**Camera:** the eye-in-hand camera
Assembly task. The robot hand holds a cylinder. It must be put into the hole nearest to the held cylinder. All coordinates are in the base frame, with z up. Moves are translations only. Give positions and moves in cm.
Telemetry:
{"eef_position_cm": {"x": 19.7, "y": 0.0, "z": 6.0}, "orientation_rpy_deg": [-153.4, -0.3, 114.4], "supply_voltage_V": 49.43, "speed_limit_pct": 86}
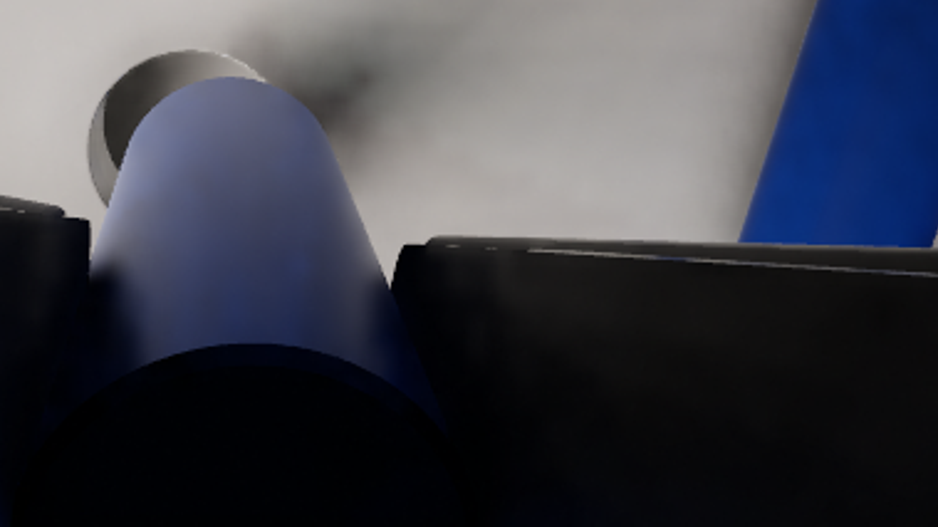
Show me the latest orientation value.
[-153.4, -0.3, 114.4]
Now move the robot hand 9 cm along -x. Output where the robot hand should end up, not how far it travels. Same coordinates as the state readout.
{"x": 10.7, "y": 0.0, "z": 6.0}
